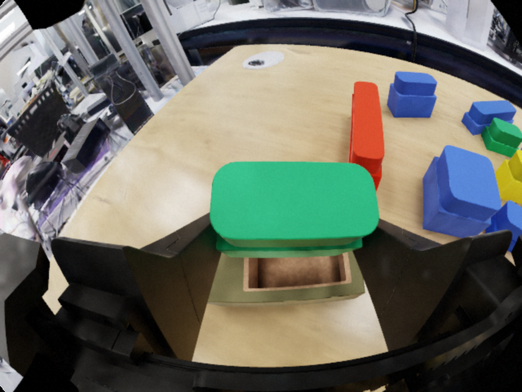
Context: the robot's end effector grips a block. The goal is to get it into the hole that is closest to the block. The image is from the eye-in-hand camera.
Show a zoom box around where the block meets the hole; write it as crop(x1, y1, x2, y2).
crop(180, 60, 420, 300)
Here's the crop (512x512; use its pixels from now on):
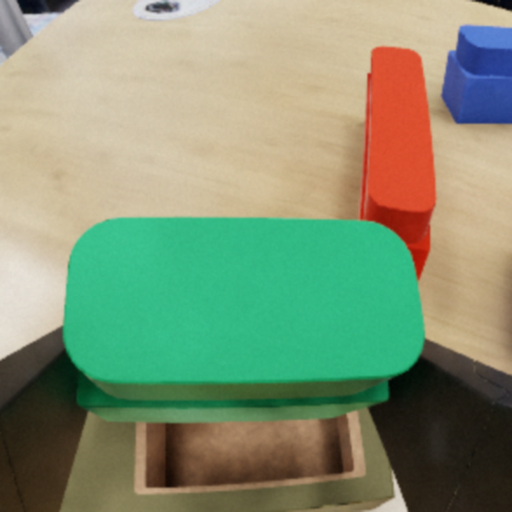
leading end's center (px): [221, 365]
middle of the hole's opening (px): [245, 429]
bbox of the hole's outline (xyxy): [145, 367, 354, 488]
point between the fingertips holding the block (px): [222, 339]
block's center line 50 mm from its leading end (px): [245, 310]
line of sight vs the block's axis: 12 deg
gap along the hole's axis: 3.32 cm
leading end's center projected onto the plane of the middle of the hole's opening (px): [234, 402]
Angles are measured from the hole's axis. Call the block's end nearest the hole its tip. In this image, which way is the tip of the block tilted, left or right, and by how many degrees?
Left, 8 degrees
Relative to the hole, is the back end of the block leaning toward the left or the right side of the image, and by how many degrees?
Toward the right side, 8 degrees
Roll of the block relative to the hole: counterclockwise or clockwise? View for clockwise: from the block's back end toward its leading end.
clockwise
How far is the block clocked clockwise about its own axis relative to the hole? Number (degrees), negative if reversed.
2
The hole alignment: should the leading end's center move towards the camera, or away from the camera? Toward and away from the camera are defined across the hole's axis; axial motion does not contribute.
towards
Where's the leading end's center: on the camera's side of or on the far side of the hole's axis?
far side
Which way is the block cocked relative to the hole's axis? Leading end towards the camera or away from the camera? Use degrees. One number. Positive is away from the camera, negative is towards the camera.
15
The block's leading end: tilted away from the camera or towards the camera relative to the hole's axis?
away
